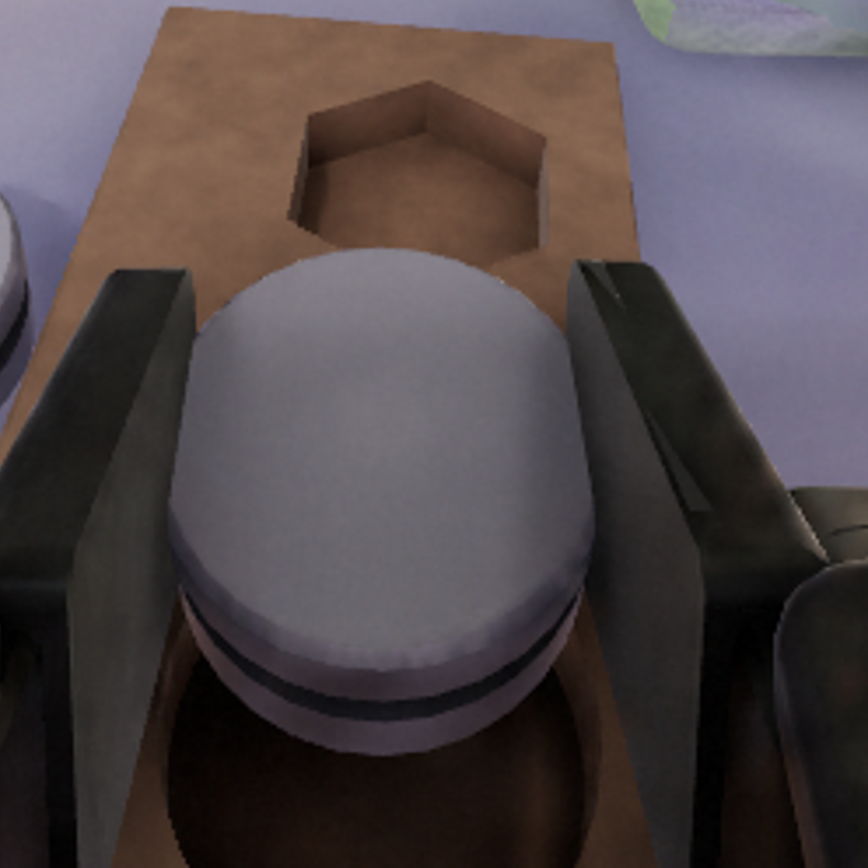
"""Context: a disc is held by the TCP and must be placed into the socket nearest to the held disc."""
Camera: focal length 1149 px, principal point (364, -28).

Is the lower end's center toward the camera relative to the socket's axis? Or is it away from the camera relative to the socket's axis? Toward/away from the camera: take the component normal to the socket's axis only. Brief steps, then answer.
Lower end at (380, 530), socket at (379, 705)
Gap along the axis ≈ 7.1 mm
Pushed straight in, it lands at (377, 572)
Its miss has a component of 131.8 px away from the camera
Scale that way ≈ 12.7 px/mm
Offset = 131.8 / 12.7 = 10.4 mm
Answer: away
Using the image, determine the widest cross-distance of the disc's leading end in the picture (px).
409 px
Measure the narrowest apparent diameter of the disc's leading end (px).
401 px
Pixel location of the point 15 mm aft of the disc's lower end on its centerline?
(380, 425)
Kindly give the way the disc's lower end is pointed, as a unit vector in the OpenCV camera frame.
[0.01, 0.81, 0.59]
